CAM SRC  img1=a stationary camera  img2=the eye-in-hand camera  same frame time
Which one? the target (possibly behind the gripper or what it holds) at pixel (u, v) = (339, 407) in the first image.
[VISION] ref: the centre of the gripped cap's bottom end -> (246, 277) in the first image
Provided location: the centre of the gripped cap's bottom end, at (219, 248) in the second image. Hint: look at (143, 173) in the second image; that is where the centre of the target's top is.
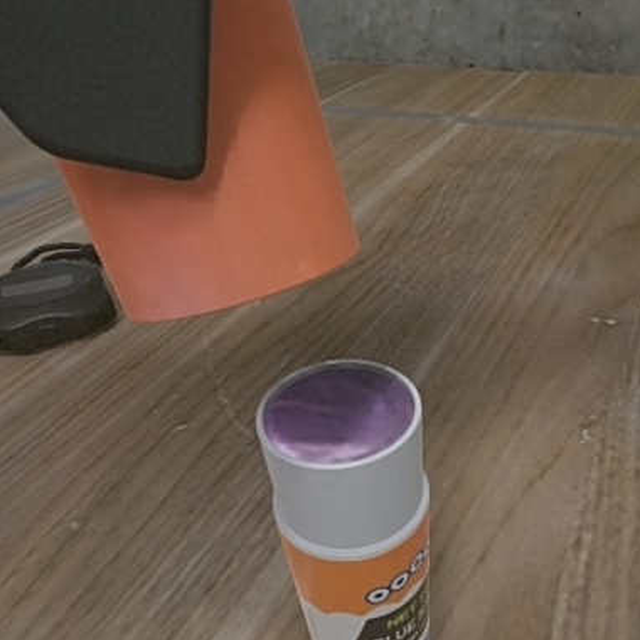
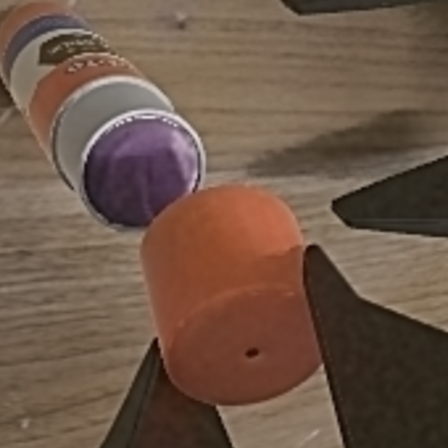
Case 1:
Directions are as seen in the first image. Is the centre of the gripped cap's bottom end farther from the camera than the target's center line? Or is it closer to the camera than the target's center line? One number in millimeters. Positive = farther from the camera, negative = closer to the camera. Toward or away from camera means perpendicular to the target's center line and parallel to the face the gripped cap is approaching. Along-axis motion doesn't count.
-1.7

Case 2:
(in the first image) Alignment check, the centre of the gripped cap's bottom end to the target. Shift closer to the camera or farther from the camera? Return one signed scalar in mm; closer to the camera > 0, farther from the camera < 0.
-1.7

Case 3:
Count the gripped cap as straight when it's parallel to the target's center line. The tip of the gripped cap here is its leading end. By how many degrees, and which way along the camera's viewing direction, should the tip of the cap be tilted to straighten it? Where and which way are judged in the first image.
16° away from the camera

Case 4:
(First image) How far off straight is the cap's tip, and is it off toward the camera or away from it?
16°, toward the camera

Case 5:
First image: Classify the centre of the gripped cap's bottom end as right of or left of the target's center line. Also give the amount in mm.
left, 8.4 mm

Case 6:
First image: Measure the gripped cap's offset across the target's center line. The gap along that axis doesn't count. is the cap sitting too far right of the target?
no

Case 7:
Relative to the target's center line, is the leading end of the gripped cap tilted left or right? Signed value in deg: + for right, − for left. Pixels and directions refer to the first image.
8
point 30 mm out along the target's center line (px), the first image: (309, 203)
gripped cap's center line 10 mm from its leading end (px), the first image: (213, 185)
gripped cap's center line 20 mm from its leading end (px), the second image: (245, 331)
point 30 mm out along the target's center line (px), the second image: (197, 237)
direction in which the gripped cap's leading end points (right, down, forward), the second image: [-0.20, -0.42, 0.89]
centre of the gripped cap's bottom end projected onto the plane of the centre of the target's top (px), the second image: (175, 198)
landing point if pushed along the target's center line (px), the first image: (282, 425)
